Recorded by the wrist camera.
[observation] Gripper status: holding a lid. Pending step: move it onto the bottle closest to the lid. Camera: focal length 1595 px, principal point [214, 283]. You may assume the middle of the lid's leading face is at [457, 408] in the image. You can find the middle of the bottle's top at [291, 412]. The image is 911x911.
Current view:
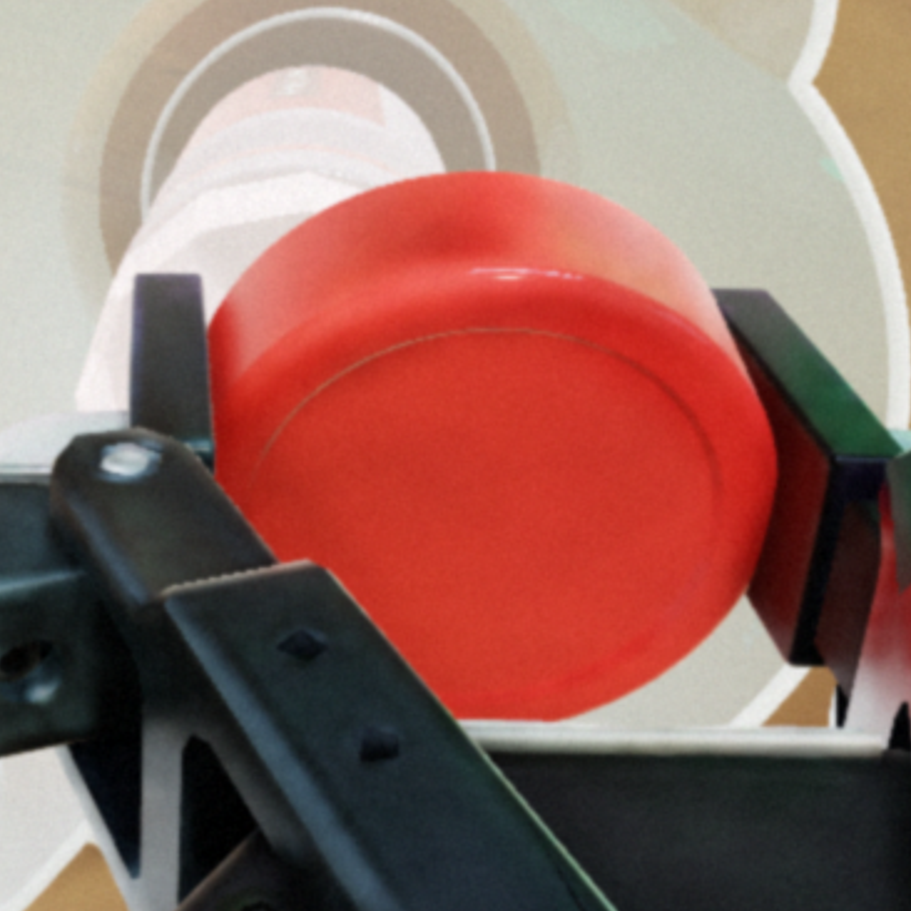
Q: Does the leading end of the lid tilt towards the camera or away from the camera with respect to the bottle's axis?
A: Towards
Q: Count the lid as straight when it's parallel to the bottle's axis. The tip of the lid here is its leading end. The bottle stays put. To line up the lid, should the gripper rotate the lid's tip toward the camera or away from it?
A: Rotate the tip 16° away from the camera.
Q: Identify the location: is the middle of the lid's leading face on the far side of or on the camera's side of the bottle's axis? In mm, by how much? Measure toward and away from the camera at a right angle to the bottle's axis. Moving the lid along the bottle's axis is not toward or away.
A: Camera's side, 3.2 mm
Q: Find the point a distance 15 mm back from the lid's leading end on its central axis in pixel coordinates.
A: [477, 499]
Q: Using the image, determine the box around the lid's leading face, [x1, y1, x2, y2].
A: [189, 169, 729, 611]
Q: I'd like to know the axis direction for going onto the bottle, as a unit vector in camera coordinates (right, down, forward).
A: [0.06, -0.25, 0.97]
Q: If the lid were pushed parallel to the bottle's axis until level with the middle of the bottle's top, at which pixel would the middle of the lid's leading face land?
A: [447, 370]
